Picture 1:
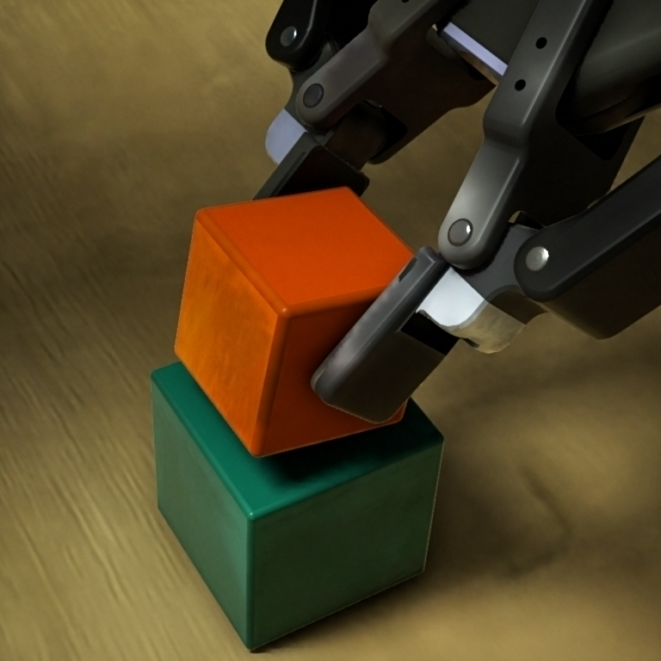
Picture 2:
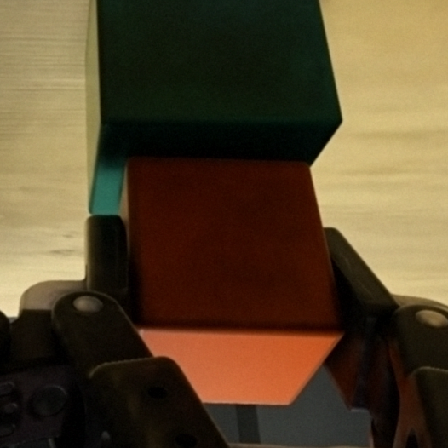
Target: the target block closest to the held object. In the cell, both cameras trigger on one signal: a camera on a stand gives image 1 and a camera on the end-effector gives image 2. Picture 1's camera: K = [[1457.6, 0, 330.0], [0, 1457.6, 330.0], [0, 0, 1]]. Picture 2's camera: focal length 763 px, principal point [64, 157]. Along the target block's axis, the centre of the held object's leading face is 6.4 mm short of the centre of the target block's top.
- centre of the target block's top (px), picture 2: [201, 175]
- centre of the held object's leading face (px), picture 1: [286, 388]

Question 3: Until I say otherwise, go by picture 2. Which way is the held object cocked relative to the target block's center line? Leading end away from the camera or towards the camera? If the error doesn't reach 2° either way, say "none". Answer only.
away

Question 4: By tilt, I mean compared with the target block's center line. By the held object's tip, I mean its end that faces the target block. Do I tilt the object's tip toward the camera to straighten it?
Yes.
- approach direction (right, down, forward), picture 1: [-0.05, 0.72, 0.69]
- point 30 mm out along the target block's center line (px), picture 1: [300, 306]
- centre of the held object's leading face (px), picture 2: [203, 205]
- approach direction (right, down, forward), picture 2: [-0.01, -0.89, 0.45]

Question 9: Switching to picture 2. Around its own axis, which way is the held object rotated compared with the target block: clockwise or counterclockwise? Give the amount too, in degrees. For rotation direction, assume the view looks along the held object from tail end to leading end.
0°
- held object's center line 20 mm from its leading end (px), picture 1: [302, 317]
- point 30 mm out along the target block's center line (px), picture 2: [214, 301]
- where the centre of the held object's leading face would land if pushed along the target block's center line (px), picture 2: [201, 180]
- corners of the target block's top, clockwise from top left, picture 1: [147, 369], [334, 301], [448, 436], [249, 519]
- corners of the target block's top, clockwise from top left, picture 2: [99, 123], [346, 122], [279, 216], [87, 217]
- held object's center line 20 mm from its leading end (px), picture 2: [211, 282]

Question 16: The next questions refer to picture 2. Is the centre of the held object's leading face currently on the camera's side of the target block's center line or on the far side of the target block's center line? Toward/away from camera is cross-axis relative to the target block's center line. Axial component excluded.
far side
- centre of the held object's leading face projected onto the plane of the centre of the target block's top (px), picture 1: [285, 407]
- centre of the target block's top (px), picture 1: [295, 402]
